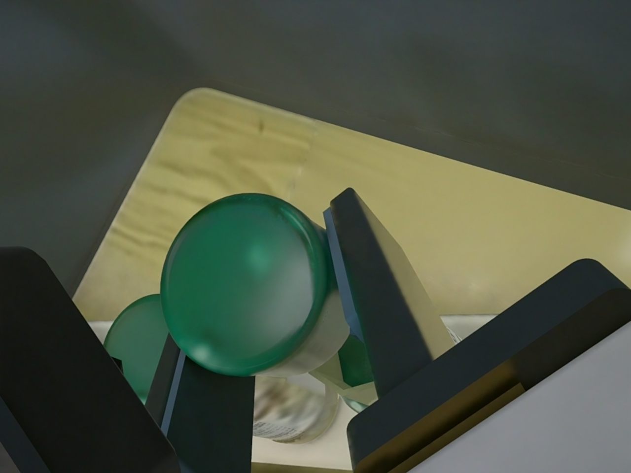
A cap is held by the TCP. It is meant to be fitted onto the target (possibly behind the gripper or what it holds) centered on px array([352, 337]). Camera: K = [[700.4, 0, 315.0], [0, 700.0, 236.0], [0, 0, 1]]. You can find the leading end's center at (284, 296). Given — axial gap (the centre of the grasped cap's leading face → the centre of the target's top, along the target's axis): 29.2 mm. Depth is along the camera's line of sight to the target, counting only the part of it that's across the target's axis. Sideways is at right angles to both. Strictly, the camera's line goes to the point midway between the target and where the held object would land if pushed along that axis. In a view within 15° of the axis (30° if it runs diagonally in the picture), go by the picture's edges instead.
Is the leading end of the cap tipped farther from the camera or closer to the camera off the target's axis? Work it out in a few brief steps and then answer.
Leading end at (284, 296)
20 mm back along its center line: (243, 282)
If it were straight, that would be at (236, 270)
The difference has a component of 11.5 px closer to the camera
At about 4.2 px/mm, that's 11.5 / 4.2 = 2.7 mm
Its tail end leans asin(2.7 / 20) = 8° that way, so its leading end points farther from the camera
Answer: farther
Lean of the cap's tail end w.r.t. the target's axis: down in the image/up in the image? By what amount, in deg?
down, 4°
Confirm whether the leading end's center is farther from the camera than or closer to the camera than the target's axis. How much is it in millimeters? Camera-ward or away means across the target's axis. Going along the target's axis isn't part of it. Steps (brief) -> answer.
Leading end at (284, 296), target at (352, 337)
Gap along the axis ≈ 29.2 mm
Pushed straight on, it lands at (338, 326)
Its miss has a component of 17.6 px farther from the camera
Scale that way ≈ 3.59 px/mm
Offset = 17.6 / 3.59 = 4.9 mm
Answer: farther, 4.9 mm
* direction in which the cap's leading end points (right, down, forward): [0.35, 0.21, 0.91]
